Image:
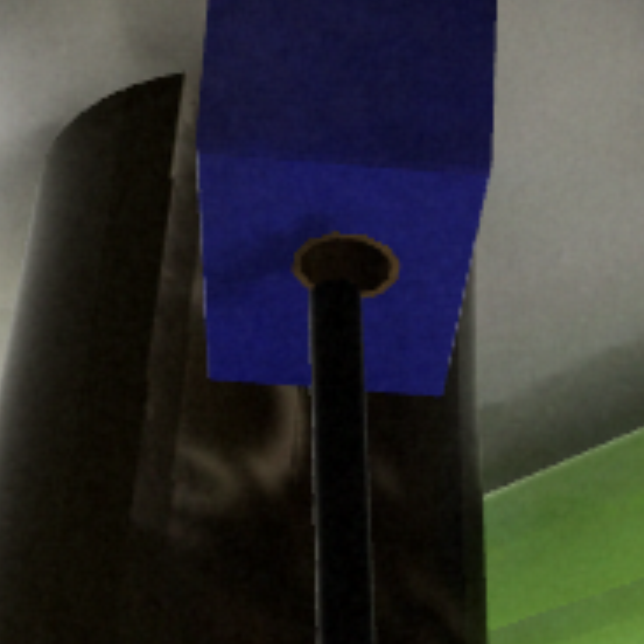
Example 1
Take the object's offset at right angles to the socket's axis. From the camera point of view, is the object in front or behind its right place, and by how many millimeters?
In front, 5.9 mm
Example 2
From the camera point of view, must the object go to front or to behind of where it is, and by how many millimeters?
To behind, 5.9 mm
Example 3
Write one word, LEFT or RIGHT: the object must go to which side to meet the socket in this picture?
RIGHT
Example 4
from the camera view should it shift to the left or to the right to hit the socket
to the right
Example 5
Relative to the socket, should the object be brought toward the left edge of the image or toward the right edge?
It should be brought toward the right edge.
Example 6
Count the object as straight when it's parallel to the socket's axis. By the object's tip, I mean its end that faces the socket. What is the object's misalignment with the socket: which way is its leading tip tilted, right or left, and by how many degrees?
Left, 4 degrees
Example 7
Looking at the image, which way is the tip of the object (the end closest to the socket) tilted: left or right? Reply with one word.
left
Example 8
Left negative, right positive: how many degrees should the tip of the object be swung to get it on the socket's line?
4°
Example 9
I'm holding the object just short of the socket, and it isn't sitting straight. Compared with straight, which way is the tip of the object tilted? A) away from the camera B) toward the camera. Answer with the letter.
A
